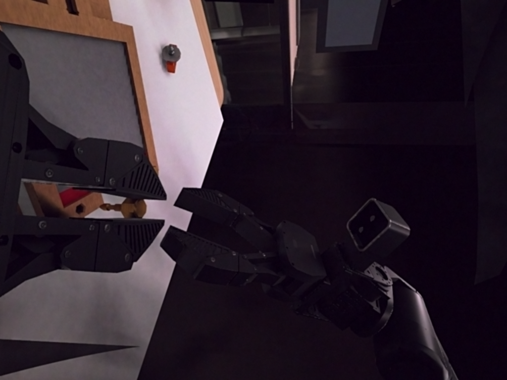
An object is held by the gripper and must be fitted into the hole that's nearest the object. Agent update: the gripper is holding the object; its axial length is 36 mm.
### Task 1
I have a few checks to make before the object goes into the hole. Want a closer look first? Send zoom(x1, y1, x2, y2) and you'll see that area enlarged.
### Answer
zoom(50, 160, 150, 260)
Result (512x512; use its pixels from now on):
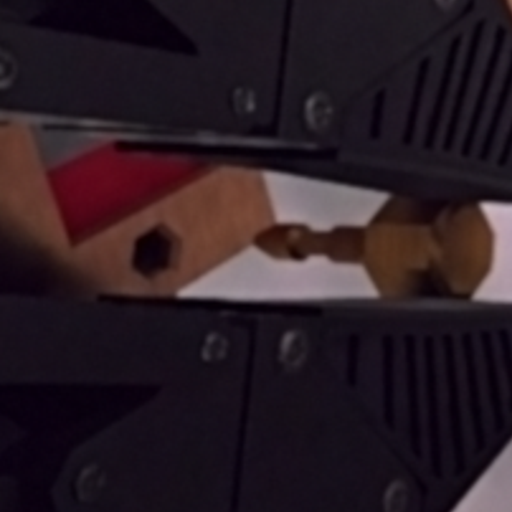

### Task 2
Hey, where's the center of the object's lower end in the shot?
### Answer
(258, 240)

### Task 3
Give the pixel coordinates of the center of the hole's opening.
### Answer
(157, 254)

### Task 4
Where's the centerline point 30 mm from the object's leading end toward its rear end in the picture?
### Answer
(430, 248)

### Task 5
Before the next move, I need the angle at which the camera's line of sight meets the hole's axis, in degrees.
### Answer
46°

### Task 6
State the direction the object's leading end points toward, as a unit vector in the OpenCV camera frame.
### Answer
[-0.98, -0.03, 0.21]

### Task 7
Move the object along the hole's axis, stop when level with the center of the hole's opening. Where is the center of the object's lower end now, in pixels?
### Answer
(183, 235)

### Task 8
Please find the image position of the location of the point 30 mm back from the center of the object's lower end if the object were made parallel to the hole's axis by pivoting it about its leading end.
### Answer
(431, 252)

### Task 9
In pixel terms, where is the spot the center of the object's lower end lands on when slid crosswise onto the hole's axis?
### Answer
(233, 260)

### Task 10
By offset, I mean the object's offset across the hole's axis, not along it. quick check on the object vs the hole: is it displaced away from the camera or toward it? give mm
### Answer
away from the camera, 4 mm

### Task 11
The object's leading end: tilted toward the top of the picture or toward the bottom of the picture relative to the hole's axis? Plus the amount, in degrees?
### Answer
Down, 1°

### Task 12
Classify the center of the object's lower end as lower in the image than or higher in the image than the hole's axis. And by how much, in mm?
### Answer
Higher, 3 mm

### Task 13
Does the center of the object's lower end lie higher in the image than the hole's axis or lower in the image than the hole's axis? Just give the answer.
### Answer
Higher
